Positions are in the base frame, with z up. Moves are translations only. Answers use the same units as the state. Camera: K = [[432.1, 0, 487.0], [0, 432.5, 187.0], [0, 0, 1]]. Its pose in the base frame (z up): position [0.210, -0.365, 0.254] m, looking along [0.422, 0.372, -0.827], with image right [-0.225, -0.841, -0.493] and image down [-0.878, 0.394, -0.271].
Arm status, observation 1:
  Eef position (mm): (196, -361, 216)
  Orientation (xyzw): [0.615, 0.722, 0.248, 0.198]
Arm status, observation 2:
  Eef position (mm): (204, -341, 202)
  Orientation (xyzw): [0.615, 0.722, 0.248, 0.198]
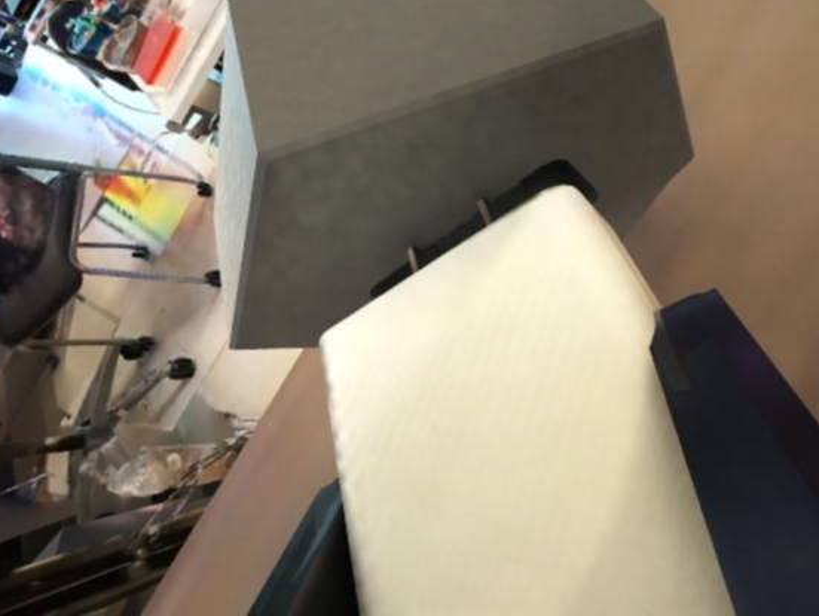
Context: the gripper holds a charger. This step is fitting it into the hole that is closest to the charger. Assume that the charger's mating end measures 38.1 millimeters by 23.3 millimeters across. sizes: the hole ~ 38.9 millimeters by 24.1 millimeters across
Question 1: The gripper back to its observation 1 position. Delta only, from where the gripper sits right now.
(-8, -20, 14)
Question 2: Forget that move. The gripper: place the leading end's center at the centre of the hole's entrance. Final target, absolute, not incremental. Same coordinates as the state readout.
(204, -340, 190)
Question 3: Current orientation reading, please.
[0.615, 0.722, 0.248, 0.198]
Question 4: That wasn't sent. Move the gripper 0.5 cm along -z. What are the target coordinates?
(204, -341, 197)
